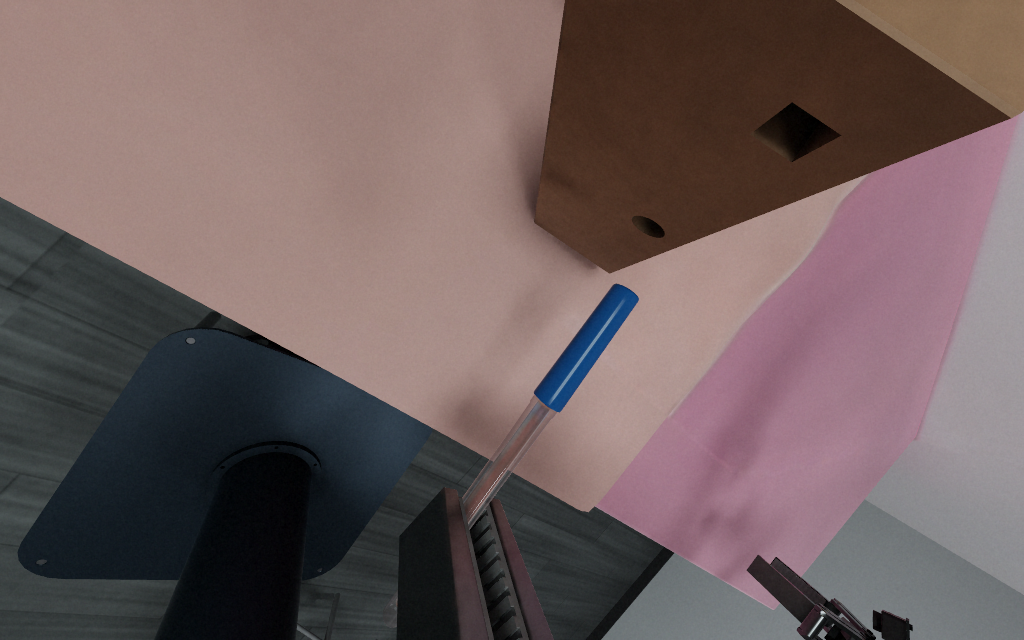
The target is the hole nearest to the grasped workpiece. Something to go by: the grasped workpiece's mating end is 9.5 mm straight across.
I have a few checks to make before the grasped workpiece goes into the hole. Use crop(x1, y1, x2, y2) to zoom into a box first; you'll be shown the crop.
crop(550, 100, 820, 370)
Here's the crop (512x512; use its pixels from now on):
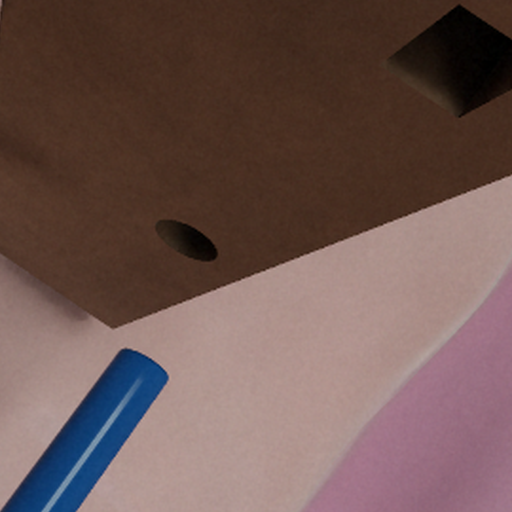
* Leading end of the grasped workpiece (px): [146, 361]
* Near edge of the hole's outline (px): [193, 227]
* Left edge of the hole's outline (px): [155, 223]
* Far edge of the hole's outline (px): [178, 252]
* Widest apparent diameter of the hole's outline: 70 px
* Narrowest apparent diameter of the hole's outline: 29 px
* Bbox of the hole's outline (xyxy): [154, 219, 217, 261]
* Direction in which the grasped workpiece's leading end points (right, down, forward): [0.58, -0.82, -0.04]
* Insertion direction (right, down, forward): [0.56, -0.83, -0.05]
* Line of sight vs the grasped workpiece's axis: 77 degrees
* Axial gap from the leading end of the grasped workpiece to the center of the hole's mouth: 22 mm
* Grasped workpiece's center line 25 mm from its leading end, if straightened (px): [54, 493]
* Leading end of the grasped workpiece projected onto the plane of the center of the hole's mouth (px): [229, 241]
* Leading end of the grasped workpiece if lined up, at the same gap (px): [109, 350]

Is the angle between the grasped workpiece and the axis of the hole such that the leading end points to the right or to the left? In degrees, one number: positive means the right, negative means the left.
1

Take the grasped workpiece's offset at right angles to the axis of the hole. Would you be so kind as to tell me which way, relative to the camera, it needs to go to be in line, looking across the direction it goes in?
Away from the camera

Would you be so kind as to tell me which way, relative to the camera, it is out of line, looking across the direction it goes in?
Toward the camera

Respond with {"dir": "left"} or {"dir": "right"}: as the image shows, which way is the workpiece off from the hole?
{"dir": "right"}

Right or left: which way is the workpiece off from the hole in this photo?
It's off to the right.
